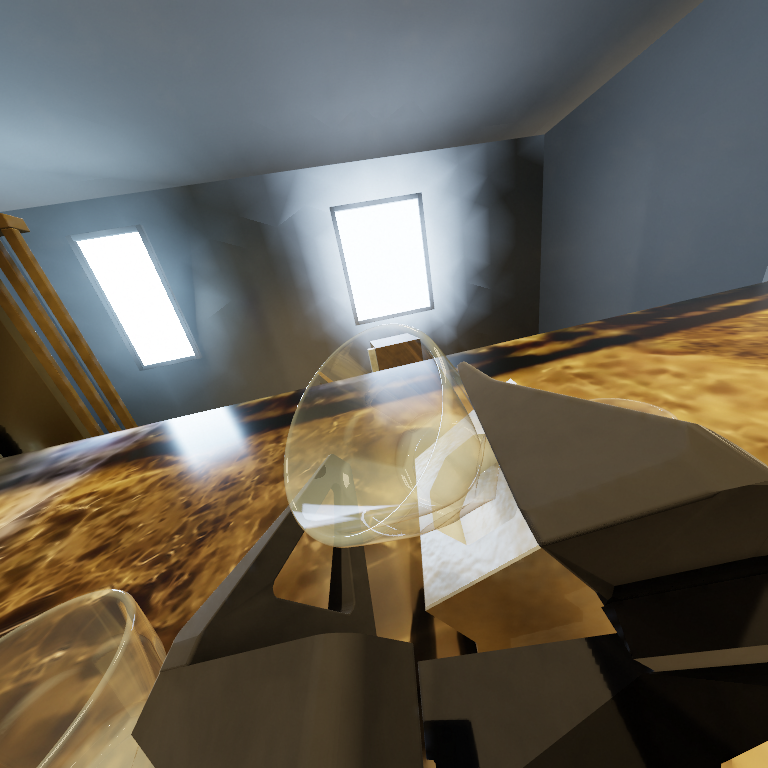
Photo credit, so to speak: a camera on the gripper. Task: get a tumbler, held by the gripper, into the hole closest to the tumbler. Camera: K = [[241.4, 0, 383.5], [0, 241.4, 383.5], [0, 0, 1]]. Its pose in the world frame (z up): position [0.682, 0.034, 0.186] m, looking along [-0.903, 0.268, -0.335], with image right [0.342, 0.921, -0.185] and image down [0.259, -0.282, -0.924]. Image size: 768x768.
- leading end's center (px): [448, 460]
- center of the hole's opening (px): [471, 479]
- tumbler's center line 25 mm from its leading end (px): [426, 450]
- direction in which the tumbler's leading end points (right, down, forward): [0.62, 0.41, 0.67]
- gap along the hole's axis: 20.7 mm
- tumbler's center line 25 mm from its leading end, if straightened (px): [417, 435]
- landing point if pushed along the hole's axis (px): [472, 479]
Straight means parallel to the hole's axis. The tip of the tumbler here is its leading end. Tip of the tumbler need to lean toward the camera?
Yes
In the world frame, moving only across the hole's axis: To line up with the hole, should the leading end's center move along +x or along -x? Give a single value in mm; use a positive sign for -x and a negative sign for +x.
0.3
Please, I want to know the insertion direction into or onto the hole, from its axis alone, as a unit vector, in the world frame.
[0.25, 0.57, -0.78]
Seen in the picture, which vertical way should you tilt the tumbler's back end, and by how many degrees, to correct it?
Up, 7°
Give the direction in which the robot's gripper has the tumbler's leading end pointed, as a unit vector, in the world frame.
[-0.28, 0.63, -0.72]
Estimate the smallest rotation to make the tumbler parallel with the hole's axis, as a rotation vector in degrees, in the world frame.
[-5, -24, -19]
